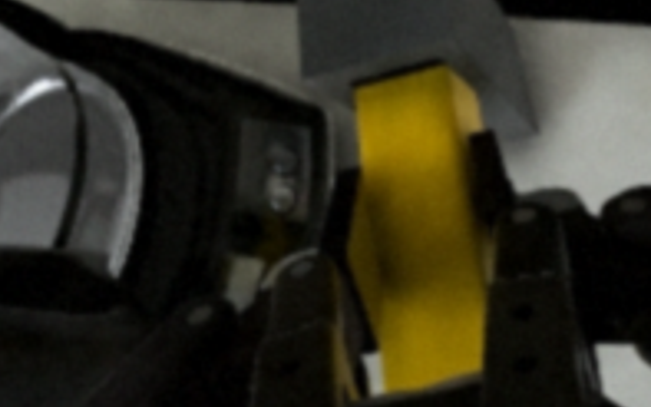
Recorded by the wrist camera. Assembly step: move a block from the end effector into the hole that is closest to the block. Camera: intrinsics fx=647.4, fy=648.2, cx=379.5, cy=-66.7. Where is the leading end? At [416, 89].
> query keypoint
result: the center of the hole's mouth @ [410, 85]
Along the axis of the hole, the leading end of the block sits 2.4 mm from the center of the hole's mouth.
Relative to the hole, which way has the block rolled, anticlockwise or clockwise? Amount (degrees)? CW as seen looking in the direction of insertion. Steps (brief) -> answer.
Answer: Across its leading end, its midline runs from [373, 101] to [461, 77]
Matched to the hole, that would run from [373, 101] to [461, 77]
So it's rolled about 0°
Answer: 0°

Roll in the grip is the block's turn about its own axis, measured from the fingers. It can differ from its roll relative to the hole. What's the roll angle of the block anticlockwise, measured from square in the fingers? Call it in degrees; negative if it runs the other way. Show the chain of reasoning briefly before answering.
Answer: Across its leading end, its midline runs from [373, 101] to [461, 77]
Square in the fingers, that would run from [370, 98] to [463, 80]
So it's rolled about 11° anticlockwise
Answer: 11
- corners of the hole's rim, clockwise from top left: [346, 82], [439, 56], [470, 87], [385, 109]
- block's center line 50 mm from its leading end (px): [447, 293]
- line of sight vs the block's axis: 70°
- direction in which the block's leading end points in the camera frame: [-0.12, -0.83, 0.55]
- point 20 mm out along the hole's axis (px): [421, 156]
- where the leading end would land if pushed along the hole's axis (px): [415, 81]
